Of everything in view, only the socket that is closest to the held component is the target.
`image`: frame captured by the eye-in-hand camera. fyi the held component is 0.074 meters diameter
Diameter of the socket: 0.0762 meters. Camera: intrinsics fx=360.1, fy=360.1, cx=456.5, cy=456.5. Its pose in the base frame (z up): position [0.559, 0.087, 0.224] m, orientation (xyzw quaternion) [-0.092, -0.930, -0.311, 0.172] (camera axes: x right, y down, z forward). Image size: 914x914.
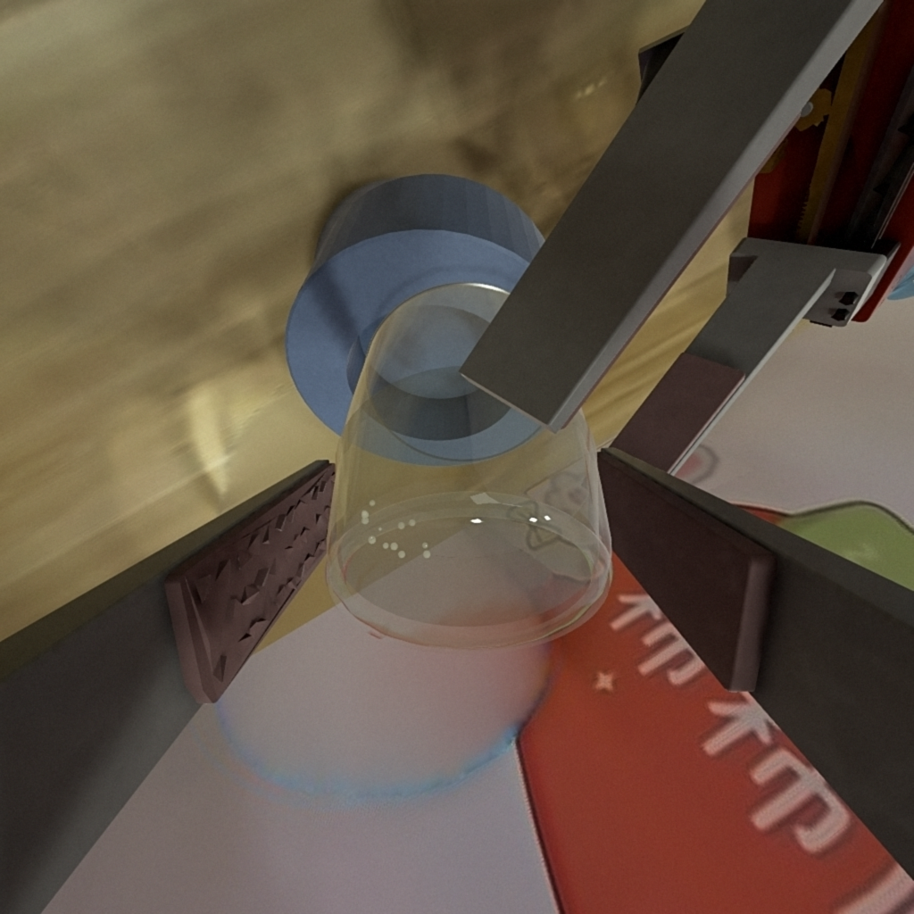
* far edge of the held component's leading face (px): (459, 460)

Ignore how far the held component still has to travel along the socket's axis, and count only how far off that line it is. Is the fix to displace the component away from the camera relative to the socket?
Yes

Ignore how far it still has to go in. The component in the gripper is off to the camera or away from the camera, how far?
To the camera, 16.2 mm.
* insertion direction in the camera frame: [0.00, -0.80, 0.60]

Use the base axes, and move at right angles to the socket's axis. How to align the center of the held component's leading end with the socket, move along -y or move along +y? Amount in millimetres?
+y, 14.4 mm

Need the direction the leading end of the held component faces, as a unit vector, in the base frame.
[-0.38, -0.05, -0.92]

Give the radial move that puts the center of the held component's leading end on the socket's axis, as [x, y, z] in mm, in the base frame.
[10.8, 14.4, -8.9]
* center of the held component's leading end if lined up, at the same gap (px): (433, 416)
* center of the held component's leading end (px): (463, 387)
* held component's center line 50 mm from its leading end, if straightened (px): (465, 502)

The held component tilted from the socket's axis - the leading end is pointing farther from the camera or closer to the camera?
farther
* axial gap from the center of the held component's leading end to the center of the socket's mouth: 18.6 mm

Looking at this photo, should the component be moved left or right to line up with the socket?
It should be moved left.

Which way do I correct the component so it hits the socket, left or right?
left
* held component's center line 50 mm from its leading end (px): (465, 478)
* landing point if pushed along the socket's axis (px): (463, 356)
